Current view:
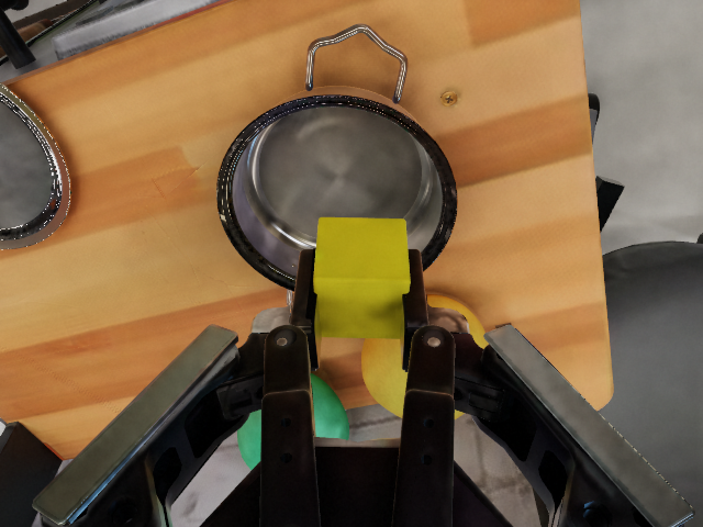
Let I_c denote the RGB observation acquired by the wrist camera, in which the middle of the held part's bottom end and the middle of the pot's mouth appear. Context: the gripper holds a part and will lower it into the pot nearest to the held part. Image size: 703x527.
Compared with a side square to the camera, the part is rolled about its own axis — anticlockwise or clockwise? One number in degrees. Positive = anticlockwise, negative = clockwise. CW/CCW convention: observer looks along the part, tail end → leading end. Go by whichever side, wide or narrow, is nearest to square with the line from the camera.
-1.1
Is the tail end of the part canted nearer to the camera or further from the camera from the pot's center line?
Further
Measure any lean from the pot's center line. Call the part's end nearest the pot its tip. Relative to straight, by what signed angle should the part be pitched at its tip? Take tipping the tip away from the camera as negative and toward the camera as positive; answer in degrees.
-7.3°
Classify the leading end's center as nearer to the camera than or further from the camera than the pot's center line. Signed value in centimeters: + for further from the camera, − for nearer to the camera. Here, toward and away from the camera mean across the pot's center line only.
-1.12
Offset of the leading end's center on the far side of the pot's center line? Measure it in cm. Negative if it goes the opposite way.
-1.12
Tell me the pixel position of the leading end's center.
[361, 247]
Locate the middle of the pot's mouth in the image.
[336, 211]
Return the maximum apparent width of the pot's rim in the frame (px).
233 px
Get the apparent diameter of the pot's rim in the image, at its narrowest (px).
195 px
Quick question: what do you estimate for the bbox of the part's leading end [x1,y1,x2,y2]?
[318, 215, 406, 276]
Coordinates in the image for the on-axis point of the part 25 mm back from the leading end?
[360, 301]
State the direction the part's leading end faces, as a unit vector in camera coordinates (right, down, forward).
[0.02, -0.72, 0.70]
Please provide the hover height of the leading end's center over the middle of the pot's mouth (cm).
3.90 cm
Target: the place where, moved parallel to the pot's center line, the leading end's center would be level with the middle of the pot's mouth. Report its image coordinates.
[363, 190]
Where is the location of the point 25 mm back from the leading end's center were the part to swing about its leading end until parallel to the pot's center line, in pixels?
[359, 294]
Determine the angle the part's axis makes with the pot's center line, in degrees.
7.5 degrees
